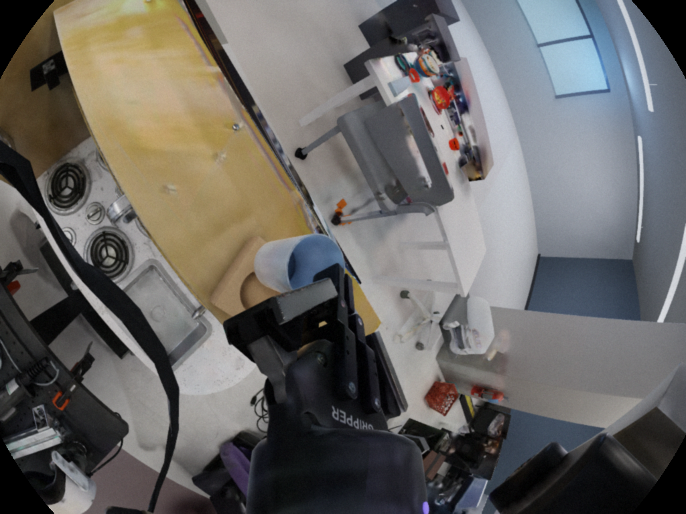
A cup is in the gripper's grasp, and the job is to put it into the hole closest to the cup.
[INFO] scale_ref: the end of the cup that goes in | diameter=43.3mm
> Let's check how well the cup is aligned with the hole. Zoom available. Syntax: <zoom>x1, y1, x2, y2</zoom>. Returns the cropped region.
<zoom>190, 200, 370, 380</zoom>
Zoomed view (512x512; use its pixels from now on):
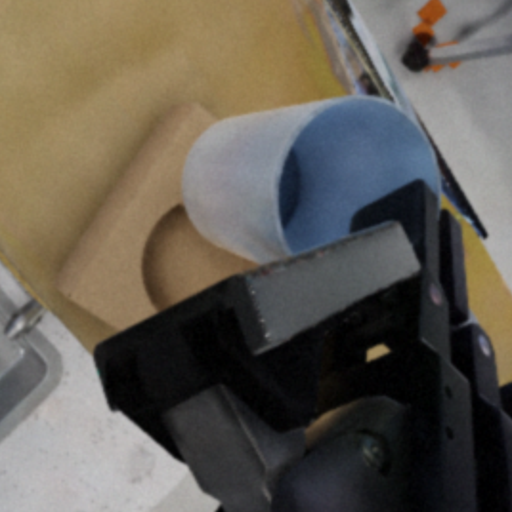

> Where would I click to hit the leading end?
(242, 183)

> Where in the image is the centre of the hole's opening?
(205, 264)

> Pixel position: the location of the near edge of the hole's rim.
(143, 250)

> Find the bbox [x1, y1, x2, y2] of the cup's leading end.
[180, 116, 300, 250]

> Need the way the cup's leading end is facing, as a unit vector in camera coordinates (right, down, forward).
[-0.65, -0.02, 0.76]

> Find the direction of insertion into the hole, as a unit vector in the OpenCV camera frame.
[-0.64, -0.03, 0.77]

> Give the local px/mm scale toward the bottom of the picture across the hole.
2.9

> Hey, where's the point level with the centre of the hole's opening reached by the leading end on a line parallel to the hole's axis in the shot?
(207, 179)

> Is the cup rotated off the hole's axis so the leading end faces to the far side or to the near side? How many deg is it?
1 degree to the near side
